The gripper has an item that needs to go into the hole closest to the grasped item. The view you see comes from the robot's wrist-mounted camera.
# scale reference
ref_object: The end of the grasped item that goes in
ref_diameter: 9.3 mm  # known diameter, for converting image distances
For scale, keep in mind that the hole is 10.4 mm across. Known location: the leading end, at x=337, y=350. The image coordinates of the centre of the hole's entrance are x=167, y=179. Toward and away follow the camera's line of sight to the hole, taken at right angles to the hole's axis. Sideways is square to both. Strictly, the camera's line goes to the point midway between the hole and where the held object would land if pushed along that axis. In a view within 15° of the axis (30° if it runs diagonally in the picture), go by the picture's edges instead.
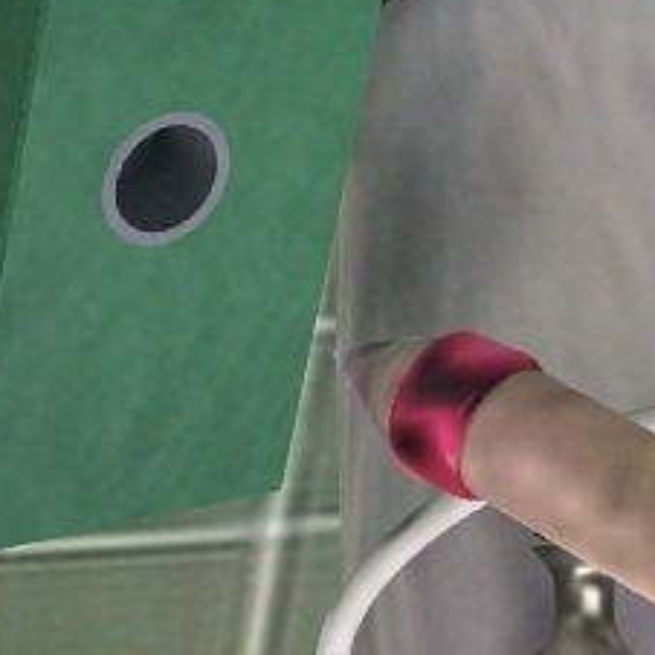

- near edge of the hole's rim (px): x=130, y=152
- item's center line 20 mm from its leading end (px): x=514, y=447
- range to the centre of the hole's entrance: 21.6 cm
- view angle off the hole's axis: 40°
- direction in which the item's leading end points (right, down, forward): [-0.79, -0.29, 0.55]
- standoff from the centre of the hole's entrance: 29.3 mm
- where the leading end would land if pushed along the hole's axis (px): x=145, y=211
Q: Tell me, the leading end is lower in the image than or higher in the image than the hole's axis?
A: lower
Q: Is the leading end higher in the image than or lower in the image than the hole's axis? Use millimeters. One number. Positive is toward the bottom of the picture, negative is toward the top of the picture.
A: 3.4
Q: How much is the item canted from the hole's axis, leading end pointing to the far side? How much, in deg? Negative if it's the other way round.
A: -4
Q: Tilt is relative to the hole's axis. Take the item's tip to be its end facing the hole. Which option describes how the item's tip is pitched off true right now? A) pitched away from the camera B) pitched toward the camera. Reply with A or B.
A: B
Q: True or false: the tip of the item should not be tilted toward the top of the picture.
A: False
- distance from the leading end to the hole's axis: 3.4 mm
